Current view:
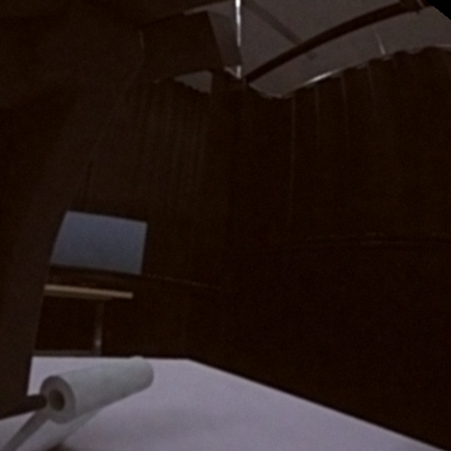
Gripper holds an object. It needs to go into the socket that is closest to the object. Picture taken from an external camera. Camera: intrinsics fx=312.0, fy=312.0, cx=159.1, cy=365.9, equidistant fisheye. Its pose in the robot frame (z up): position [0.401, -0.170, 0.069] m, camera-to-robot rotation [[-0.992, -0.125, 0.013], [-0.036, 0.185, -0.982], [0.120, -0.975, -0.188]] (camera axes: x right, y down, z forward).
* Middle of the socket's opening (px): [56, 400]
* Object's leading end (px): [45, 400]
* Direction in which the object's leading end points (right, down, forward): [0.48, -0.07, 0.87]
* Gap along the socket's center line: 4.0 mm
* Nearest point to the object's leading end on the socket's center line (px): [46, 403]
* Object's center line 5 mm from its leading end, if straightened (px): [31, 405]
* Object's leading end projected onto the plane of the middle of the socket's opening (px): [55, 397]

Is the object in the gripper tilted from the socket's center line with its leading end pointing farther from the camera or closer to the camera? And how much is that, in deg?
Closer, 4°

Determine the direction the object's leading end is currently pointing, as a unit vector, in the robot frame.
[-0.46, -0.89, -0.04]

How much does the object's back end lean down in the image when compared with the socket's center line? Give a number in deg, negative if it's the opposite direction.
-4

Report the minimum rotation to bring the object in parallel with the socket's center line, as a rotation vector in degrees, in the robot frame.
[-2, 1, 6]
